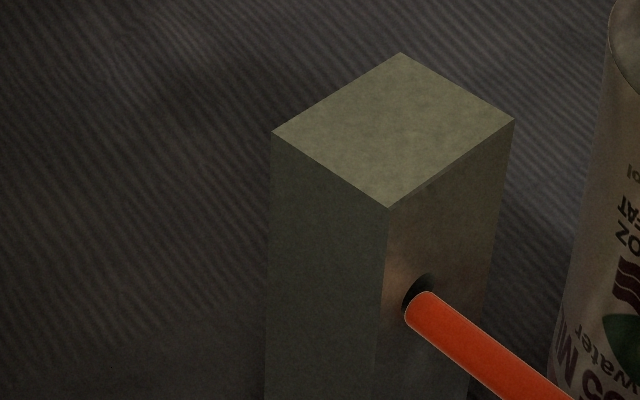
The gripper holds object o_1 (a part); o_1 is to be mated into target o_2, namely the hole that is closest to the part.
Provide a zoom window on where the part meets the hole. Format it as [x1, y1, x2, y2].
[320, 200, 520, 400]
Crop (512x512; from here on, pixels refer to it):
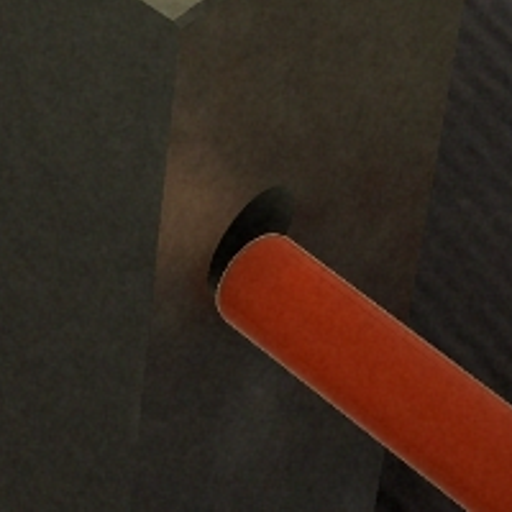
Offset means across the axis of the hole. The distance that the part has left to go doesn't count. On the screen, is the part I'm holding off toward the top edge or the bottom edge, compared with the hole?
bottom
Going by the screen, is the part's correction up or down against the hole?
The correction is up on the screen.
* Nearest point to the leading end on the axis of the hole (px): (269, 254)
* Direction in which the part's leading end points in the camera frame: [-0.62, -0.46, 0.63]
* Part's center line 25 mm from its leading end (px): (478, 450)
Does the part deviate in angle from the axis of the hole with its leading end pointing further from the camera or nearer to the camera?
Further
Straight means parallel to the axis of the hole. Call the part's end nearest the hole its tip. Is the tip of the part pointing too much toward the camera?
No
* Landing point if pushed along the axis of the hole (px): (236, 264)
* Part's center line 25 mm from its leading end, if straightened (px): (505, 452)
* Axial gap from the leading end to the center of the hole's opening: 1.9 mm
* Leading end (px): (254, 277)
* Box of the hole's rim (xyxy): [207, 184, 294, 298]
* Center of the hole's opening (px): (251, 242)
